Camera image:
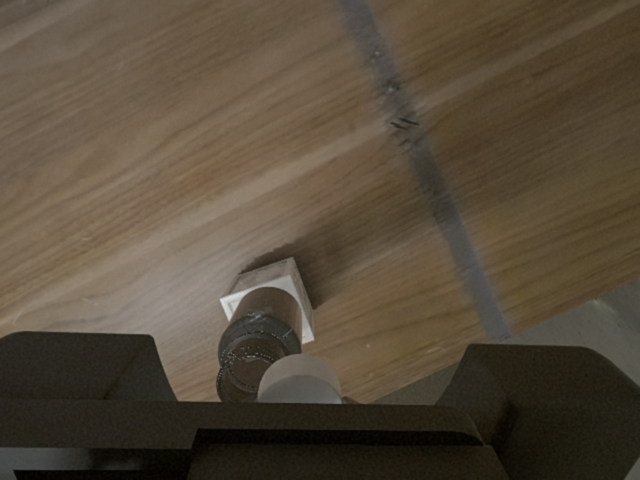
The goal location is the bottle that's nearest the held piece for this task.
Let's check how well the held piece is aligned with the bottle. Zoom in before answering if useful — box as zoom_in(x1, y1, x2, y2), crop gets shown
zoom_in(150, 200, 430, 480)
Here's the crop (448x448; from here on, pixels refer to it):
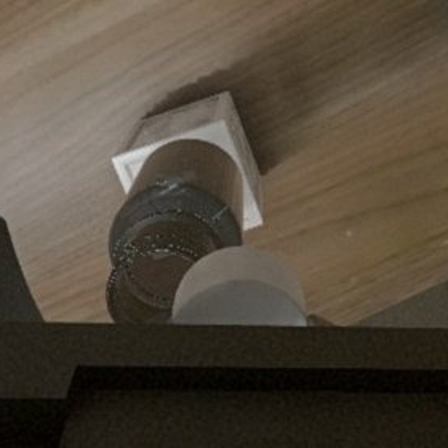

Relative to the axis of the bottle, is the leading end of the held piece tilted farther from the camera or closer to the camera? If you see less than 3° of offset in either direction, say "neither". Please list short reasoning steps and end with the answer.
If it were straight, the held piece would be seen about 35° from end-on
It's seen about 31° from end-on
Its tail end leans 35 - 31 = 4° closer to the camera, so its leading end points farther from the camera
Final answer: Farther

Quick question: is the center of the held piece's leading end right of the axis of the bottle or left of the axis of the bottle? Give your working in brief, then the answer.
Leading end at (239, 307), bottle at (162, 298)
Gap along the axis ≈ 4.2 mm
Pushed straight on, it lands at (239, 298)
Its miss has a component of 76.9 px right
Scale that way ≈ 3.41 px/mm
Offset = 76.9 / 3.41 = 22.6 mm
Final answer: Right

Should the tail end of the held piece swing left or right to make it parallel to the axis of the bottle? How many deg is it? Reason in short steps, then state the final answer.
Leading end at (239, 307)
10 mm back along its center line: (239, 328)
If it were straight, that would be at (238, 331)
The difference has a component of 0.2 px right
At about 3.71 px/mm, that's 0.2 / 3.71 = 0.1 mm
Its tail end leans asin(0.1 / 10) = 1° that way, so its leading end points left
Final answer: Left, 1°
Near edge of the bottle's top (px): (168, 247)
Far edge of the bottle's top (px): (155, 348)
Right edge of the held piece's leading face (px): (303, 314)
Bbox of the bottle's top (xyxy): [105, 246, 219, 348]
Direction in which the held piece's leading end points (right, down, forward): [-0.06, -0.11, 0.99]
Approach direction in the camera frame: [-0.04, -0.19, 0.98]
